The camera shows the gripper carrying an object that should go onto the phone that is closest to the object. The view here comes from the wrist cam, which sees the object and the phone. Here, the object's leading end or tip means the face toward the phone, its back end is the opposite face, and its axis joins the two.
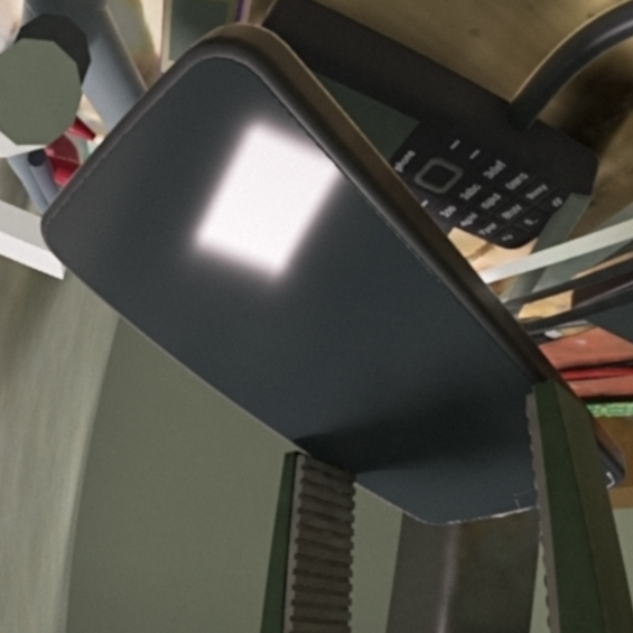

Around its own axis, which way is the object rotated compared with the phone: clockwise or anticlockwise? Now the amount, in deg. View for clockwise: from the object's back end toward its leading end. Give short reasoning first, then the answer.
Across its leading end, its midline runs from (276, 401) to (517, 316)
Matched to the phone, that would run from (316, 423) to (471, 279)
So it's rolled about 22° clockwise
Answer: clockwise, 22°
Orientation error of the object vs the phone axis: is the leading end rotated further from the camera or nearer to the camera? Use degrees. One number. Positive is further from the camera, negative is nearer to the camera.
19
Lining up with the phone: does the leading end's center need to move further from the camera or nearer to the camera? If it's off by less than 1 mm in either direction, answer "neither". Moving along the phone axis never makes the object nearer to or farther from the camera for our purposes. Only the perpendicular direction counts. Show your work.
Leading end at (378, 367), phone at (404, 160)
Gap along the axis ≈ 63.6 mm
Pushed straight on, it lands at (410, 168)
Its miss has a component of 6.4 px further from the camera
Scale that way ≈ 2.05 px/mm
Offset = 6.4 / 2.05 = 3.1 mm
Answer: nearer
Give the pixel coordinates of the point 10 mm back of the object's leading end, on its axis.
(372, 400)
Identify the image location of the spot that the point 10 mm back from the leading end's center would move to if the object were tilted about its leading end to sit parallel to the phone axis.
(372, 406)
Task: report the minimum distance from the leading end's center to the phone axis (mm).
3.9 mm
